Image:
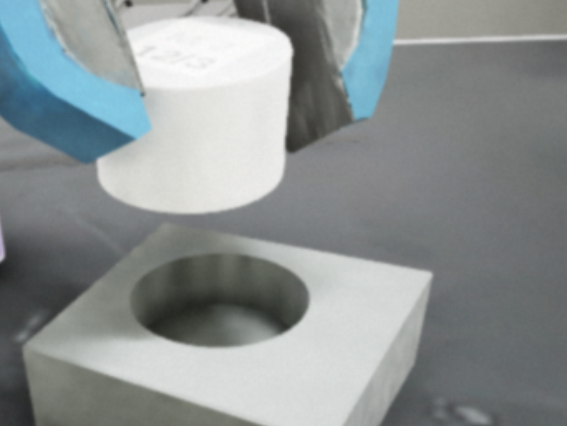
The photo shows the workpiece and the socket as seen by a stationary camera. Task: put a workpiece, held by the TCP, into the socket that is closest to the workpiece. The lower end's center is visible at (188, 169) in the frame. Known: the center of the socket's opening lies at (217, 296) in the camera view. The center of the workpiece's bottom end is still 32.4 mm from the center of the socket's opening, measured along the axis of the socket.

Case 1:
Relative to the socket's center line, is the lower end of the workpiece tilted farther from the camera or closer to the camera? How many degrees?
Farther, 4°

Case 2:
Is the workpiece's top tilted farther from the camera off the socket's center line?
No

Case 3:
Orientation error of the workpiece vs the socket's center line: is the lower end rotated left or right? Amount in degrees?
Left, 1°

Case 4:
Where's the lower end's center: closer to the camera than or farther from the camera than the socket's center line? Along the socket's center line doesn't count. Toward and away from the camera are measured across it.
Farther

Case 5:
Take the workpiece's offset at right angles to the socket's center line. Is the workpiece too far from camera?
Yes
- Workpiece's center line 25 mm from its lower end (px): (190, 56)
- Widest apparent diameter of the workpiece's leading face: 185 px
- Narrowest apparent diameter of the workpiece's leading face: 85 px
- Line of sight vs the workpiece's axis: 63°
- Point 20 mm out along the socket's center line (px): (218, 223)
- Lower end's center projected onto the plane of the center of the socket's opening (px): (190, 291)
